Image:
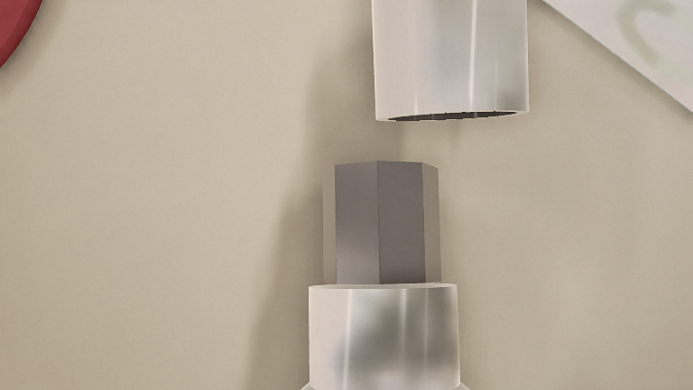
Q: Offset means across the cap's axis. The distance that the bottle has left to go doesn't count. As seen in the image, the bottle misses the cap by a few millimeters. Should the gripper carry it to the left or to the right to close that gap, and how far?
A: To the right, 12.3 mm

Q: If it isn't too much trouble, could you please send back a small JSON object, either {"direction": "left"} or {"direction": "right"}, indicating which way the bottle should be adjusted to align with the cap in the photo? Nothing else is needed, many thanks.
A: {"direction": "right"}

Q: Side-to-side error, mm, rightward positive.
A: -12.3 mm

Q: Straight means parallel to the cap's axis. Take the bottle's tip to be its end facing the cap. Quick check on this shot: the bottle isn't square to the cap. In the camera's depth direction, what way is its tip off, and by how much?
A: Away from the camera, 10°

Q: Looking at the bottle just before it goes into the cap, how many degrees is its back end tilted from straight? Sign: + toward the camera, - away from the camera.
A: +10°

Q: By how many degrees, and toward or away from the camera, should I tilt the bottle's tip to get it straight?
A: 10 degrees, toward the camera.
